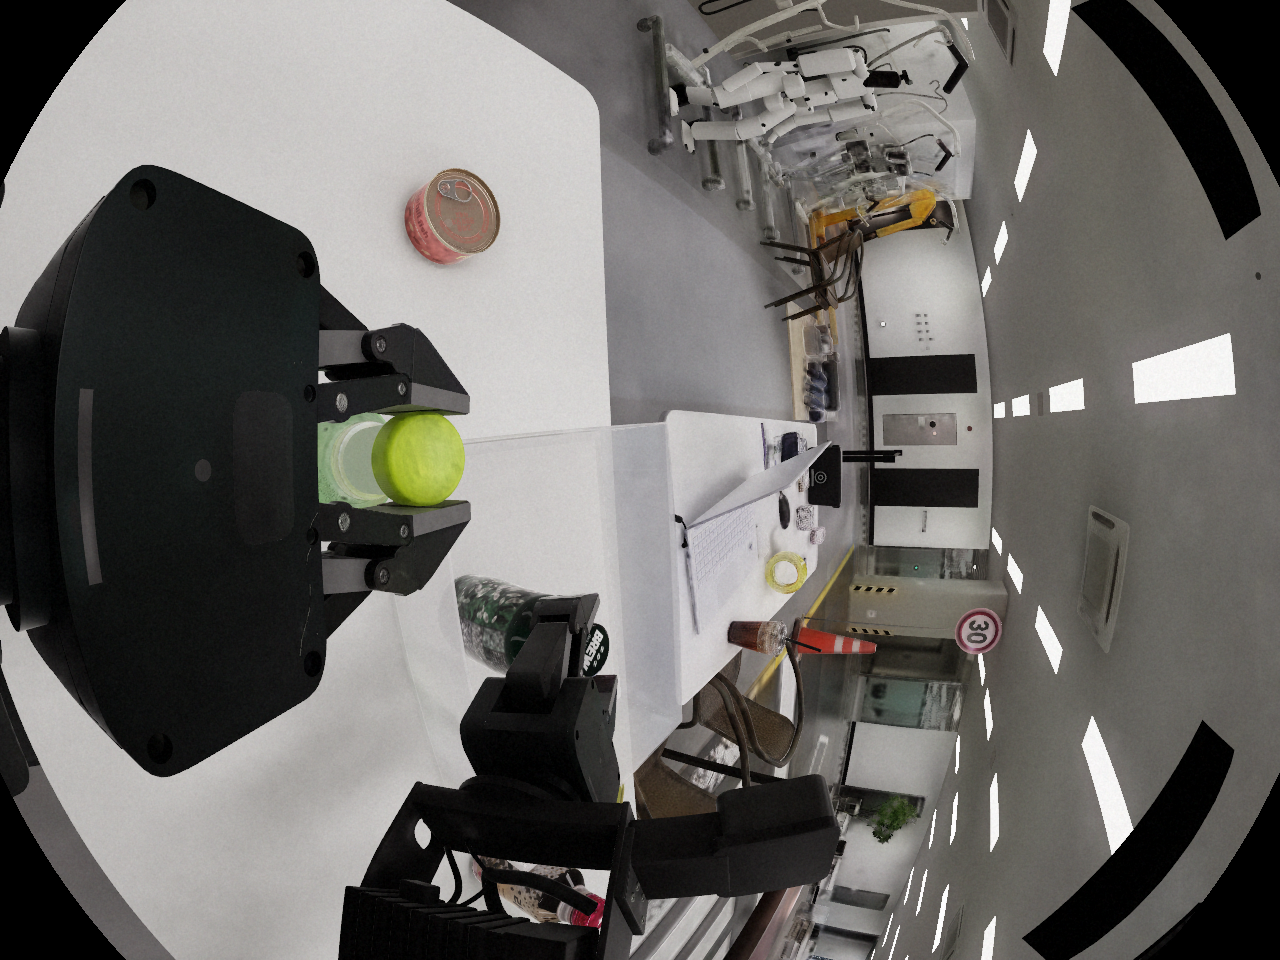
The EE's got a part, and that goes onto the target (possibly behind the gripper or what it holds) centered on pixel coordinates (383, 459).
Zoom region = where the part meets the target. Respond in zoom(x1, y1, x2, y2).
zoom(310, 350, 470, 510)
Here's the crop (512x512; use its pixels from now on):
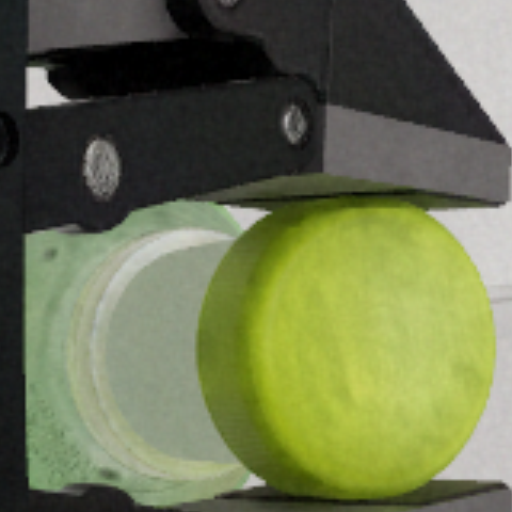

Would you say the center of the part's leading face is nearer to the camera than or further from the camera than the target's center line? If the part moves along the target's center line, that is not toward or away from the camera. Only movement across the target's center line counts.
Nearer

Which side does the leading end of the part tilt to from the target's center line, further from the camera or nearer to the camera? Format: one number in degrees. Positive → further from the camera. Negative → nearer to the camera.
+2

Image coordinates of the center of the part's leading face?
(326, 348)

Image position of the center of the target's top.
(235, 351)

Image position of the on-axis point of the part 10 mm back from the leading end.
(373, 347)

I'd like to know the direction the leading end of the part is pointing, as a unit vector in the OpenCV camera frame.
[-0.82, -0.02, 0.57]

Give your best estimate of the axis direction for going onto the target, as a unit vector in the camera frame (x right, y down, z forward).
[-0.84, -0.01, 0.54]

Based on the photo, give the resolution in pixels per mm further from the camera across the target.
7.3

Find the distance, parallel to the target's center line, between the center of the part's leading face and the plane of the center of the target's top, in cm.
2.53 cm

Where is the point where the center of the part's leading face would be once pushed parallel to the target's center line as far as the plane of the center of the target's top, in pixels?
(220, 354)
